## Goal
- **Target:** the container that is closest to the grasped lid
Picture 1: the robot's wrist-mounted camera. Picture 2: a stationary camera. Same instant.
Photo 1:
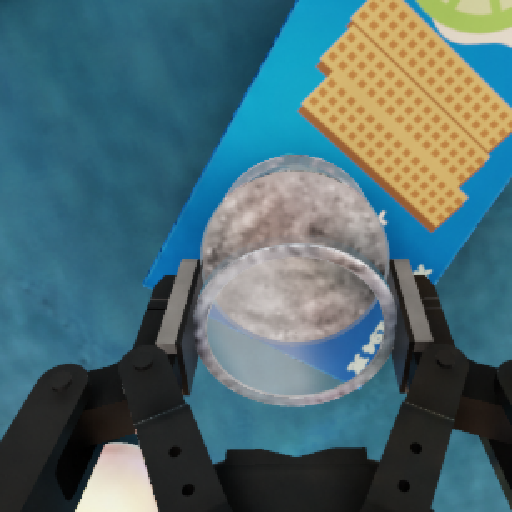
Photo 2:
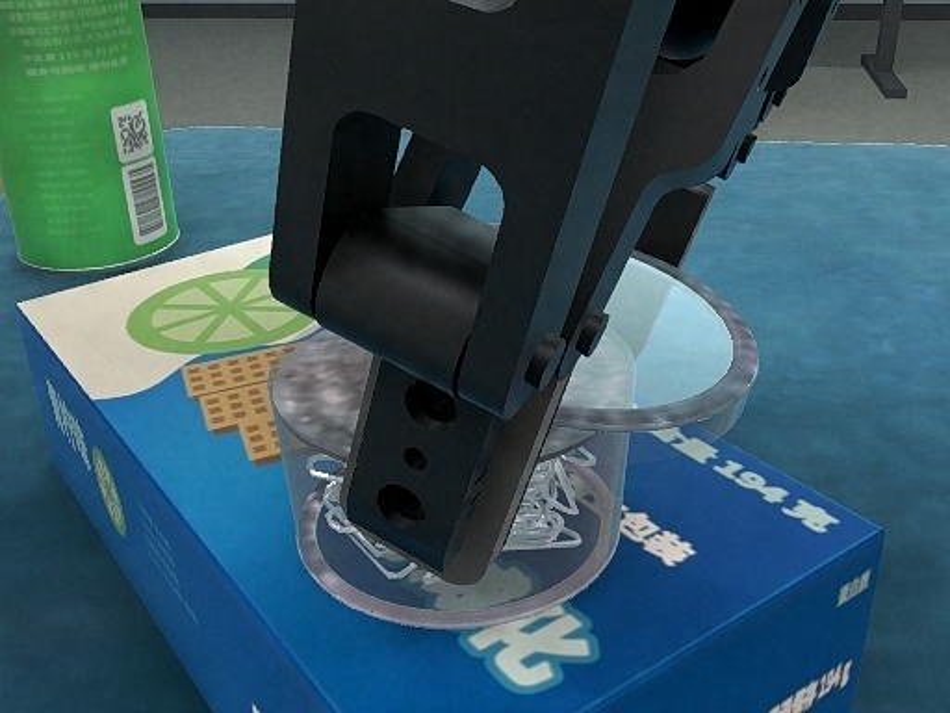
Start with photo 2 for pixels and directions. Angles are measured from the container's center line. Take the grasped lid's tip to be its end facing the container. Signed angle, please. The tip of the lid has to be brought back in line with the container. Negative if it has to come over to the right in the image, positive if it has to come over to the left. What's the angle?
-10.1°

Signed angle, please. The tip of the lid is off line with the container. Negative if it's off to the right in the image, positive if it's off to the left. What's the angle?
10.1°

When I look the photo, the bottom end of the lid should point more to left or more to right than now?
right

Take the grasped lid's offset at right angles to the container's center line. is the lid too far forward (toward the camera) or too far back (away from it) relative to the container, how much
too far forward, 6.4 mm

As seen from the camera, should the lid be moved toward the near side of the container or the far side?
far

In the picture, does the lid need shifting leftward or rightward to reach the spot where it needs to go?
It needs shifting leftward.

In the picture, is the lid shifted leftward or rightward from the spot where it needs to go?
It's shifted rightward.

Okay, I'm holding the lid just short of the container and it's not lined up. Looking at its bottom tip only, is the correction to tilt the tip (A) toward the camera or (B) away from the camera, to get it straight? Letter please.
A

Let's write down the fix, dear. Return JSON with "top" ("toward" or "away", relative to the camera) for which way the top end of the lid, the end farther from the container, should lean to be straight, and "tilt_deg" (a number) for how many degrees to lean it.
{"top": "away", "tilt_deg": 3.3}
